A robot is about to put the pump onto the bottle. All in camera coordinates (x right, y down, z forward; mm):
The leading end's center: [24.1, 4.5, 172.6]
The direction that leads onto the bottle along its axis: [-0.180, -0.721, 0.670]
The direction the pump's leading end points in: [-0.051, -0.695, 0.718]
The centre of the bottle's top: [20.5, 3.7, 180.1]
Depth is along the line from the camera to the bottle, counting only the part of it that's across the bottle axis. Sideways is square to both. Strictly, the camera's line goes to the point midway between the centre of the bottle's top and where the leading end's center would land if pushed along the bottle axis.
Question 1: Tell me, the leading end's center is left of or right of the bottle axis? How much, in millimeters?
Right, 3.9 mm
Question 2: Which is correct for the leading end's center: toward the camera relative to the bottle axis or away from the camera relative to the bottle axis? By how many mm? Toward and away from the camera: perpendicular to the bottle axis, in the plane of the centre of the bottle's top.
Toward, 3.9 mm
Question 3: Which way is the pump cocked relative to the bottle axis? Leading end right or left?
Right
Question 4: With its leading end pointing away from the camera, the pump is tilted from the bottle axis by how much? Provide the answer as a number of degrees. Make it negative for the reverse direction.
+5
